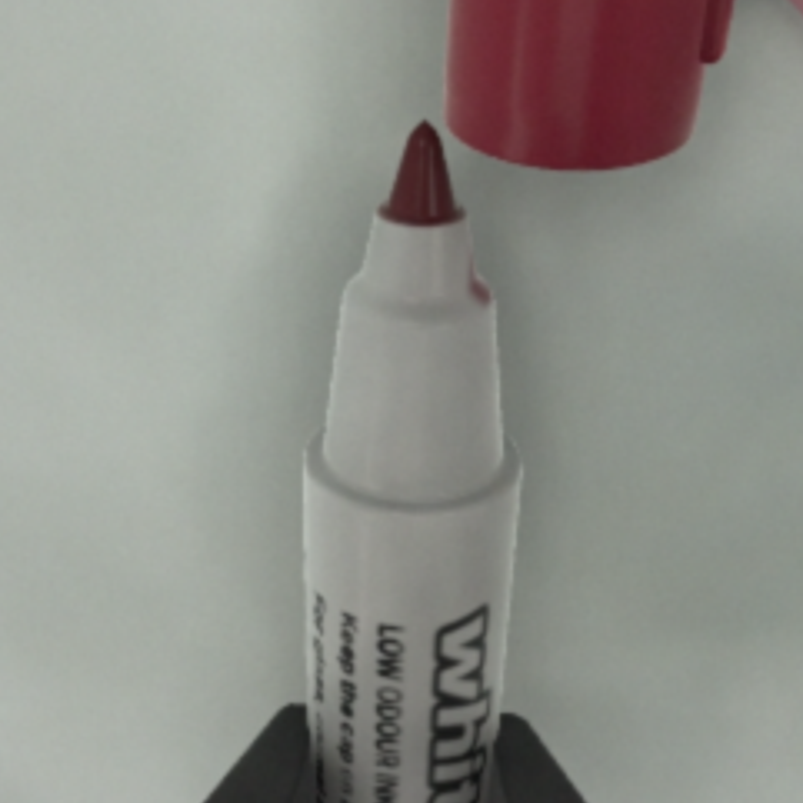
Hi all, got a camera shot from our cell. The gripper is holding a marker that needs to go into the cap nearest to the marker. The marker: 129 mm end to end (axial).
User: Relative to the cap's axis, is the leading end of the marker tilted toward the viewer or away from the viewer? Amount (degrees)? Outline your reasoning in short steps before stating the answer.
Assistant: Leading end at (424, 118)
50 mm back along its center line: (402, 705)
If it were straight, that would be at (407, 664)
The difference has a component of 43.0 px toward the viewer
At about 8.51 px/mm, that's 43.0 / 8.51 = 5.1 mm
Its rear end leans asin(5.1 / 50) = 6° that way, so its leading end points away from the viewer
Answer: 6 deg away

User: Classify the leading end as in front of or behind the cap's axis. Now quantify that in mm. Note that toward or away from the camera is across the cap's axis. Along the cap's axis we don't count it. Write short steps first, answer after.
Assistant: Leading end at (424, 118), cap at (567, 120)
Gap along the axis ≈ 0.6 mm
Pushed straight in, it lands at (425, 109)
Its miss has a component of 6.8 px away from the viewer
Scale that way ≈ 6.06 px/mm
Offset = 6.8 / 6.06 = 1.1 mm
Answer: 1.1 mm behind

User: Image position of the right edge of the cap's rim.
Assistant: (680, 124)

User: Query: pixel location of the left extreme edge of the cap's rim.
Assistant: (456, 116)

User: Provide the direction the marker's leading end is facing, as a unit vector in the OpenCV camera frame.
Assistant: [0.00, -0.85, -0.53]

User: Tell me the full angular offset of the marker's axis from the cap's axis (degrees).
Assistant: 6
